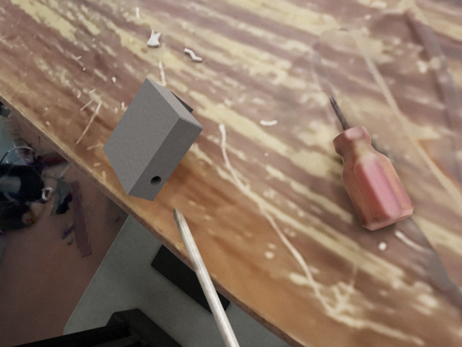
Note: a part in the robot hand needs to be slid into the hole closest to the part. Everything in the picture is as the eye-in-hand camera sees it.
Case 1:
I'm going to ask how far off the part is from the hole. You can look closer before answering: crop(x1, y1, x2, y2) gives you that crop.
crop(100, 170, 230, 300)
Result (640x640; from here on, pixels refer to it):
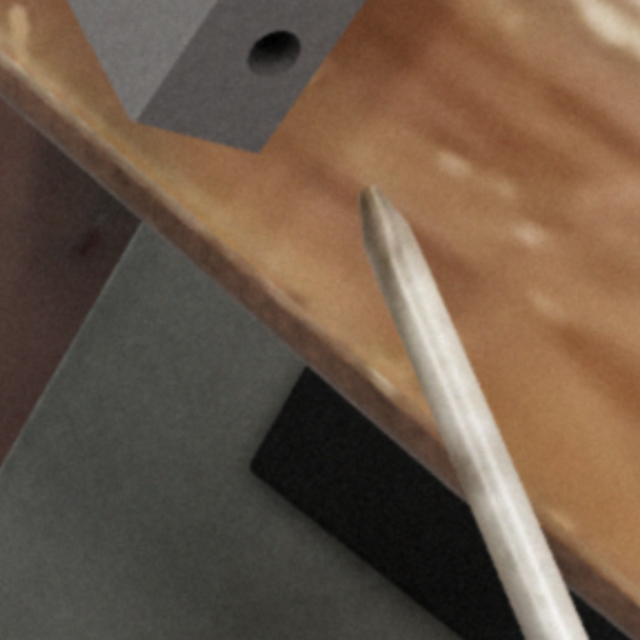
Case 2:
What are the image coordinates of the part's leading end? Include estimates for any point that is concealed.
(366, 189)
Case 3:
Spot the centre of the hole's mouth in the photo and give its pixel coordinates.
(274, 54)
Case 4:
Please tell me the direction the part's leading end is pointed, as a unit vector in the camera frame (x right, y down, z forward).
[-0.42, -0.80, 0.43]
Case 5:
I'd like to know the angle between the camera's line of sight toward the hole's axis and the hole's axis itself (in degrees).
44°
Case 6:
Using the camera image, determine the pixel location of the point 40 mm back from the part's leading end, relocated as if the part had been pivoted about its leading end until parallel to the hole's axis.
(568, 504)
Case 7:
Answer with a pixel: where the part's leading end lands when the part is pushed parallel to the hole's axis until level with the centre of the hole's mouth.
(286, 62)
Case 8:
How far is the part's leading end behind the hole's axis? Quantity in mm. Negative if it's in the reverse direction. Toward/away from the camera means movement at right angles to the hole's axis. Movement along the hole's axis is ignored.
+1.9
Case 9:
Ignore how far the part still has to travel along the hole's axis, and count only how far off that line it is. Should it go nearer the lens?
Yes
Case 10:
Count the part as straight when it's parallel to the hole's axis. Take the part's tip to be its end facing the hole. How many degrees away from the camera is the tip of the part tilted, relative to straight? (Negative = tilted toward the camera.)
-17°
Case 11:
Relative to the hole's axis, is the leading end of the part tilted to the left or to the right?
Right
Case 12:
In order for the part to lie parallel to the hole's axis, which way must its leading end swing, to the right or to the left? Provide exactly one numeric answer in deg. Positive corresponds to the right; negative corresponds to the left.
-9
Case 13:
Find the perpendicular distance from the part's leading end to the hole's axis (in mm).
2.0 mm
